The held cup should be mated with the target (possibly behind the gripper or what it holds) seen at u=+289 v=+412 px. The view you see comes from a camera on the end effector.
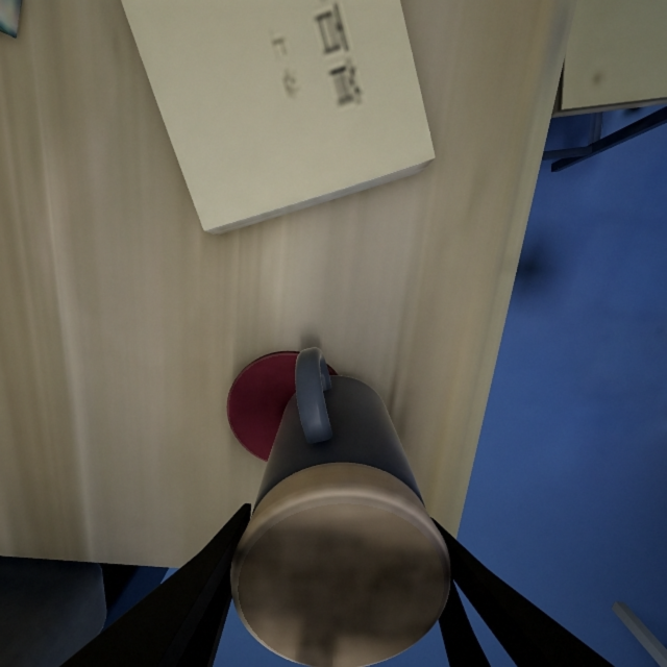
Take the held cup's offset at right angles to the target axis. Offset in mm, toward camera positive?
-5.7 mm
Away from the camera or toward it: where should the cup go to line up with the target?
Toward it
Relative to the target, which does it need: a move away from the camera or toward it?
toward
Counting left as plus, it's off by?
-35.6 mm
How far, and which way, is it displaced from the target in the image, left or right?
35.6 mm right
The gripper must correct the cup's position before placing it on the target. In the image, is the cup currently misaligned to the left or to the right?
To the right
